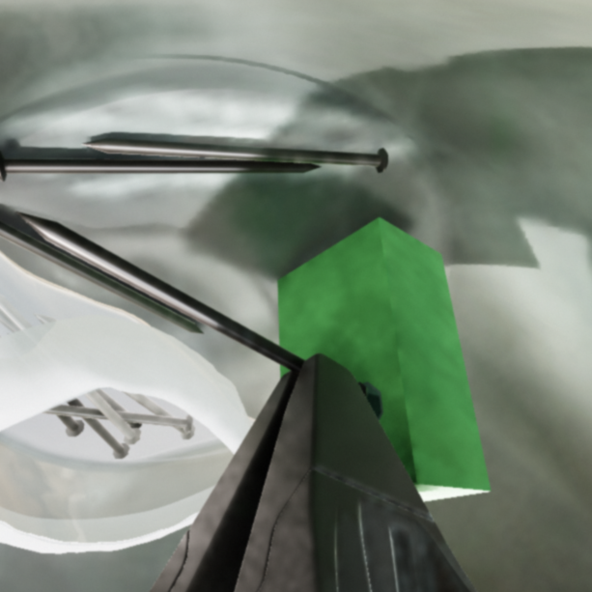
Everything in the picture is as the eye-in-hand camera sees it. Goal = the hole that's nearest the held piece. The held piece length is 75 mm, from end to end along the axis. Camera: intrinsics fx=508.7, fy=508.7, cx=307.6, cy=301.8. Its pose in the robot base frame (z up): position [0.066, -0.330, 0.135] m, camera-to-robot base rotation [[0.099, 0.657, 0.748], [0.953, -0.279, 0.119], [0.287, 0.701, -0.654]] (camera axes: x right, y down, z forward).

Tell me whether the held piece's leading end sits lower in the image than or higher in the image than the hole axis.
higher
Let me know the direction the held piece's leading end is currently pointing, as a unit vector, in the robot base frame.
[0.77, 0.62, 0.18]
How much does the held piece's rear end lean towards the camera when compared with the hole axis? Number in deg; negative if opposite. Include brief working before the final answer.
If it were straight, the held piece would be seen about 43° from end-on
It's seen about 48° from end-on
Its rear end leans 48 - 43 = 5° farther from the camera, so its leading end points closer to the camera
Answer: -5
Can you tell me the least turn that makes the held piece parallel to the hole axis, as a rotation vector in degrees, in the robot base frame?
[-7, 8, 5]
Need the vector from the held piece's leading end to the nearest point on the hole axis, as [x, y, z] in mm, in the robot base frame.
[3.1, -3.2, -1.4]
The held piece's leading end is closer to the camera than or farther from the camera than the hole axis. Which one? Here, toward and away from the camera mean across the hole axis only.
closer
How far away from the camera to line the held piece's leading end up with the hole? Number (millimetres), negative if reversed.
4.1
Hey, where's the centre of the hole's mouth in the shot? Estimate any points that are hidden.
(362, 408)
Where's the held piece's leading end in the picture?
(357, 397)
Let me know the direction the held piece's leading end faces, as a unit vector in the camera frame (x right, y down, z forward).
[0.72, 0.46, 0.52]
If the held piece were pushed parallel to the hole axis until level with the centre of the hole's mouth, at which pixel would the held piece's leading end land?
(377, 402)
